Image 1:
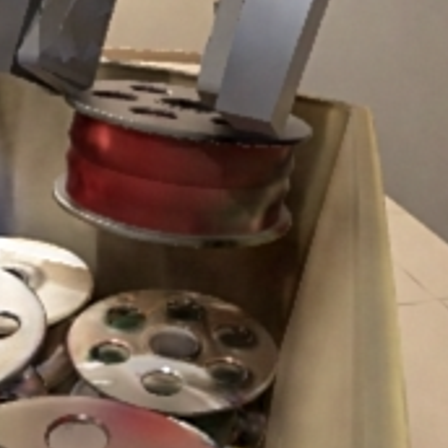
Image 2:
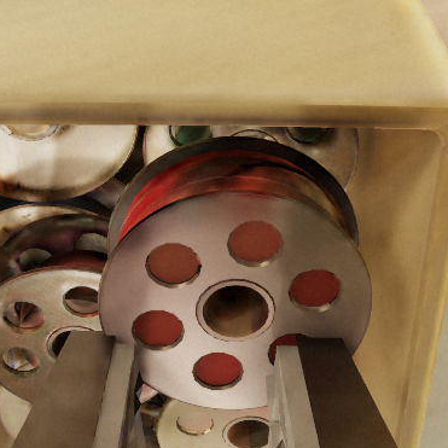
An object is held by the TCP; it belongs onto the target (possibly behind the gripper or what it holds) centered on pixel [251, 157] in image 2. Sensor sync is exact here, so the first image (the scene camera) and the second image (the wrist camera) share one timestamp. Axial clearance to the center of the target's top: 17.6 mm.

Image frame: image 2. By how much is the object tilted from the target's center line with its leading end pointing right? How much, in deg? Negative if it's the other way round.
-1

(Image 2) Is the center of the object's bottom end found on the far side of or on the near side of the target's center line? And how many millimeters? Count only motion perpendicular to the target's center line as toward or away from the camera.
near side, 0.7 mm

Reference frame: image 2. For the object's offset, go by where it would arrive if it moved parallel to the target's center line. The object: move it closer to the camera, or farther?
Farther

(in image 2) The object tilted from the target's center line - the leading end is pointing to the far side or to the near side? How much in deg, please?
far side, 6°

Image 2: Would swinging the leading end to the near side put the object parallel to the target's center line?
yes
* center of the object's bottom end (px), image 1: (172, 203)
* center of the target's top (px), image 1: (173, 341)
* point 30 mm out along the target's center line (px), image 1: (203, 98)
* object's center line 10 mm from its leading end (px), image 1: (187, 114)
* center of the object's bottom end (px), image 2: (233, 246)
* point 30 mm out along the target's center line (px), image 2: (253, 334)
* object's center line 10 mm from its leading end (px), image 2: (235, 304)
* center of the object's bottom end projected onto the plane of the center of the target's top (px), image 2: (234, 152)
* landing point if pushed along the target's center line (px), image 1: (159, 335)

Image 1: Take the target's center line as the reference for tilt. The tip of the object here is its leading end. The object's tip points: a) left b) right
a

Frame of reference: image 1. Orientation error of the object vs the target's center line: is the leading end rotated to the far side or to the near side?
near side

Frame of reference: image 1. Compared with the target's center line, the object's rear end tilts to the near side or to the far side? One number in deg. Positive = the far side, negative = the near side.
5
